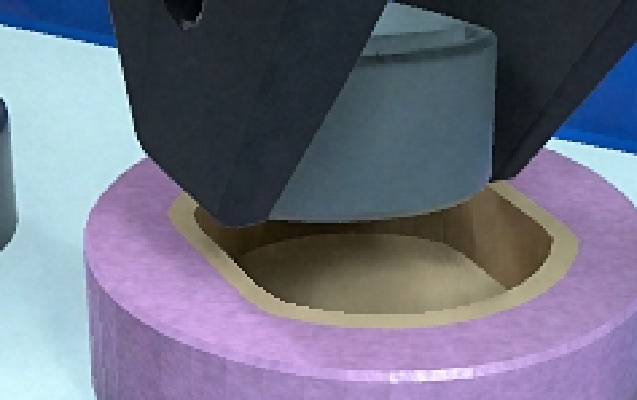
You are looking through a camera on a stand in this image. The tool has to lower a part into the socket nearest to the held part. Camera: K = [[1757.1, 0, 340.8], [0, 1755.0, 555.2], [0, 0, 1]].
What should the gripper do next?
Swing the part's upper end 11° closer to the camera, pivoting on its lower end. Shift the part 4.3 mm right. Then slide it straight in.
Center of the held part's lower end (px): [323, 184]
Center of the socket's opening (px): [371, 226]
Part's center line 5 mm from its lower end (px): [323, 124]
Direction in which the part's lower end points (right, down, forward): [-0.01, 0.90, 0.43]
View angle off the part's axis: 76°
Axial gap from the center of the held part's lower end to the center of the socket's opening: 3.8 mm
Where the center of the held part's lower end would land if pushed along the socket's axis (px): [322, 225]
